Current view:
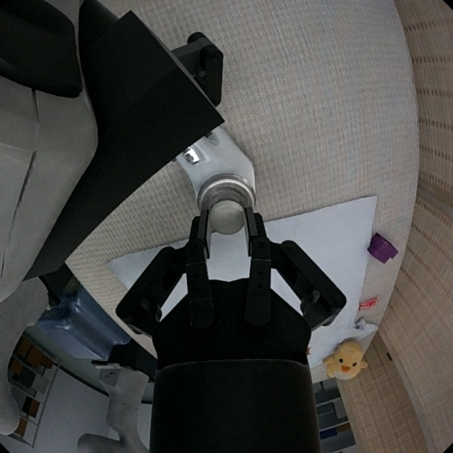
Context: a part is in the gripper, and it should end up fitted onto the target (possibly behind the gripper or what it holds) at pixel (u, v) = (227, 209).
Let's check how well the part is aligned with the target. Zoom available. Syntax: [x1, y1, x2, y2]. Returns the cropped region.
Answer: [190, 160, 290, 260]
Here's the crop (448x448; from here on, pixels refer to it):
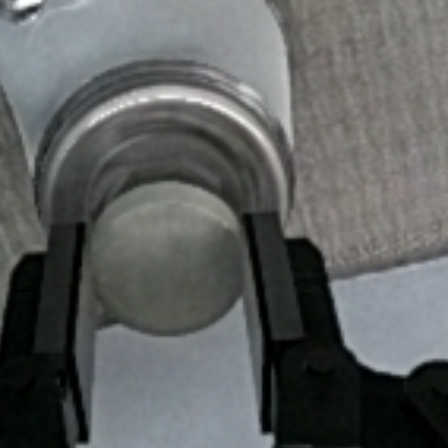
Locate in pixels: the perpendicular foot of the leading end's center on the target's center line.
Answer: (168, 232)
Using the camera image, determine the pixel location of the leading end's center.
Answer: (167, 250)
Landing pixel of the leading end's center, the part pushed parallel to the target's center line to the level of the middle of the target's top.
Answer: (166, 238)
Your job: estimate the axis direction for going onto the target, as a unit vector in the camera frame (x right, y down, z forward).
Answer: [-0.03, -0.51, 0.86]
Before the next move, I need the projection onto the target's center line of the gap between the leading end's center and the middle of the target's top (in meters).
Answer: 0.0055
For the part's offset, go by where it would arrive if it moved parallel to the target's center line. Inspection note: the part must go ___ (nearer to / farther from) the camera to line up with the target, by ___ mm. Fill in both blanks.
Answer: Nearer to, 3.9 mm
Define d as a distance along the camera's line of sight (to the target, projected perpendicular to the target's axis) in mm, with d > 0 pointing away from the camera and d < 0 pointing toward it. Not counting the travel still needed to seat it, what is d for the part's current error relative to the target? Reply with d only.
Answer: 3.9
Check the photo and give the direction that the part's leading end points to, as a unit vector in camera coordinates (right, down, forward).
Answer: [-0.01, -0.57, 0.82]
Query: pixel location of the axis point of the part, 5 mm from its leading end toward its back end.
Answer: (167, 264)
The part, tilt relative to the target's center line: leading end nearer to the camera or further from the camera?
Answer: nearer
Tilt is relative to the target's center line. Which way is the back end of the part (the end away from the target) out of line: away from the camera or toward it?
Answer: Away from the camera
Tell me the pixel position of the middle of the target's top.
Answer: (167, 220)
